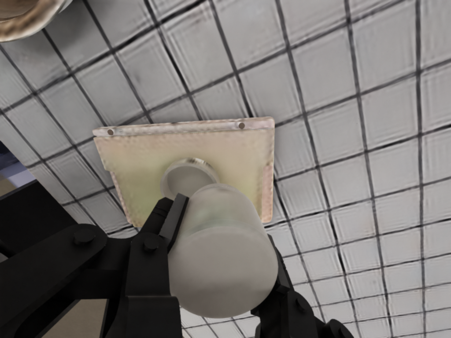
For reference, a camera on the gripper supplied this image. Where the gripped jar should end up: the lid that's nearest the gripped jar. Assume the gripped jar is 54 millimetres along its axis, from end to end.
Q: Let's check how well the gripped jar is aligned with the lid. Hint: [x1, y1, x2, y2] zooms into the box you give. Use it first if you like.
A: [90, 108, 320, 338]
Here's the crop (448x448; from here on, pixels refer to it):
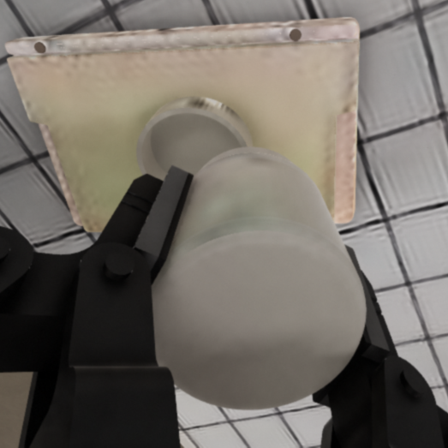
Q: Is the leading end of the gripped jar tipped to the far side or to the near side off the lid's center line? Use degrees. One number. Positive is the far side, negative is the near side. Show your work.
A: If it were straight, the gripped jar would be seen about 38° from end-on
It's seen about 28° from end-on
Its tail end leans 38 - 28 = 10° to the near side, so its leading end points to the far side
Final answer: 10
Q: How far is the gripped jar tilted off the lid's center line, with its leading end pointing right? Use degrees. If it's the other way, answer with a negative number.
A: -4
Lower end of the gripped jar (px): (249, 204)
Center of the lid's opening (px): (193, 160)
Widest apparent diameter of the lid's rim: 105 px
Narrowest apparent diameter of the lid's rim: 88 px
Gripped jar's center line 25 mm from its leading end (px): (252, 247)
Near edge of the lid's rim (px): (204, 115)
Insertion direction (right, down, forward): [0.06, -0.42, 0.91]
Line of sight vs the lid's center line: 34 deg
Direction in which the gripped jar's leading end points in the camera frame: [-0.07, -0.27, 0.96]
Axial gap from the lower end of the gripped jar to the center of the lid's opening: 25.5 mm
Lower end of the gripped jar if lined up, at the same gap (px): (176, 198)
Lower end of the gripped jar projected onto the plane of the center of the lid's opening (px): (255, 164)
